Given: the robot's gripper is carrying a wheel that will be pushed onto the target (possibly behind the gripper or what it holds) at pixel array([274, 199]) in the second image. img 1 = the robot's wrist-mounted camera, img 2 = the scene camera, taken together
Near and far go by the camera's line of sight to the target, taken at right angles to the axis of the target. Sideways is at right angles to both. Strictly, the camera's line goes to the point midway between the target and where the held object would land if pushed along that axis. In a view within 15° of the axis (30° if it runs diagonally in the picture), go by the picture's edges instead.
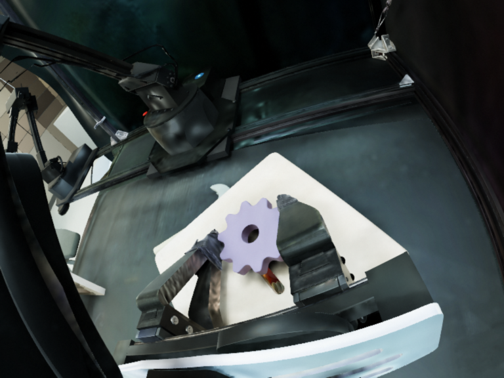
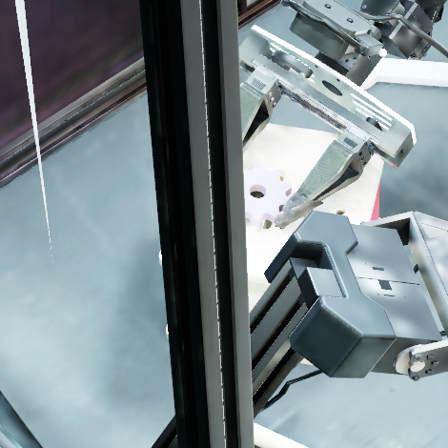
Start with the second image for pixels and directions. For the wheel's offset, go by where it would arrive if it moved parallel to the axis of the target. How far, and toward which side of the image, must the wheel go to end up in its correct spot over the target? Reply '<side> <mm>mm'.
right 13.4mm

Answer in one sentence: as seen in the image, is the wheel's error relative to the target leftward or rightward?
Its error is leftward.

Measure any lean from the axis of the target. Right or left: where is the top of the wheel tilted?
right

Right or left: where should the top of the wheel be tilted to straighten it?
left

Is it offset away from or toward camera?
Toward

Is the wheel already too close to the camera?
Yes

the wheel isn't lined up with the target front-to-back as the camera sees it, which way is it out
forward, toward the camera
